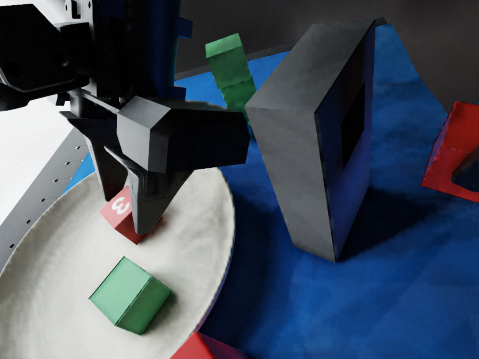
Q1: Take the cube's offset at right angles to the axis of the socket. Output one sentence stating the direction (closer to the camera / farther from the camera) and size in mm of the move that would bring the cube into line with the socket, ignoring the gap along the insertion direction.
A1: Move it 22 mm closer to the camera.

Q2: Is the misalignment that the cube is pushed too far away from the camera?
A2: Yes

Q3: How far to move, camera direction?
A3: 22 mm toward the camera.

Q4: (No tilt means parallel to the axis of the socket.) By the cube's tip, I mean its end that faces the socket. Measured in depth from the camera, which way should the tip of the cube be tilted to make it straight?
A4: Away from the camera

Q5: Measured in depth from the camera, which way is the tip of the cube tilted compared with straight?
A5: Toward the camera

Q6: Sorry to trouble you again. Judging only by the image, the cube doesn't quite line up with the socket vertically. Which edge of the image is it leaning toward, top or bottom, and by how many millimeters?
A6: Bottom, 3 mm

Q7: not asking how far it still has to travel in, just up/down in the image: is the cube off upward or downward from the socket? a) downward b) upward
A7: a

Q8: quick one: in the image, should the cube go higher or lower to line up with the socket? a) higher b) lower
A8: a

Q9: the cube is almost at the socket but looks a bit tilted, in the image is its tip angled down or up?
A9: its tip is angled up.

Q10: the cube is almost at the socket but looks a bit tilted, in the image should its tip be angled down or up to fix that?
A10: its tip should be angled down.

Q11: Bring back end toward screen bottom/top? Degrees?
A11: Toward screen top, 6.4°
